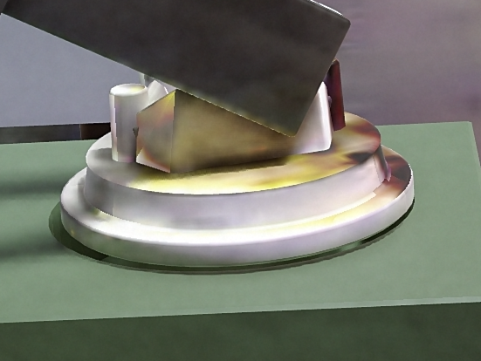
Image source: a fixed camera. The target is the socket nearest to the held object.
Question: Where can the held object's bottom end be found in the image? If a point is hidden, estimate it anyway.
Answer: (237, 205)
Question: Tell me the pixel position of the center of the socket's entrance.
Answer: (231, 206)
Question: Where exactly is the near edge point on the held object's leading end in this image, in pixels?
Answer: (242, 267)
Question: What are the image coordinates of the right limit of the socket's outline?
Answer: (413, 193)
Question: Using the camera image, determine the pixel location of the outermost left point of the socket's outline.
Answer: (48, 218)
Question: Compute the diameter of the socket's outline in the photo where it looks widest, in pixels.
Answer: 367 px
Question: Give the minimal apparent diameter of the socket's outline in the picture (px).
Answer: 118 px
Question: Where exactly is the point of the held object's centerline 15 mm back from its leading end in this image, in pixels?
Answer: (232, 130)
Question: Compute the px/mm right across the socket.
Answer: 5.2
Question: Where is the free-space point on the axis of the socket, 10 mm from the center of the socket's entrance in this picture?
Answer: (227, 157)
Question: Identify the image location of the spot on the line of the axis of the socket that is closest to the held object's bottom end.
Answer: (230, 199)
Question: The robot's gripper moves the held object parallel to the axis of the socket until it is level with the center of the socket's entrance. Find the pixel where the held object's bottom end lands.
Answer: (238, 212)
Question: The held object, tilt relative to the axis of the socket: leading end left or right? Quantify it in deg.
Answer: 0°
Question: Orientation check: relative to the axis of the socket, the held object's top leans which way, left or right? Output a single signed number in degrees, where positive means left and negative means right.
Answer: 0
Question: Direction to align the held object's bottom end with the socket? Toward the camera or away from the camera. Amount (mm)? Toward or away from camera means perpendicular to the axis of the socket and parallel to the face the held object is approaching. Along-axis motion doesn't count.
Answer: away, 3.9 mm
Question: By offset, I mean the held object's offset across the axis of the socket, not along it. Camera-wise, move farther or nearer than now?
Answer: Farther
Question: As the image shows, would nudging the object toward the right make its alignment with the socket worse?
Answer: Yes
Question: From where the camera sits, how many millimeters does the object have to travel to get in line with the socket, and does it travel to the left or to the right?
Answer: 1.3 mm, to the left
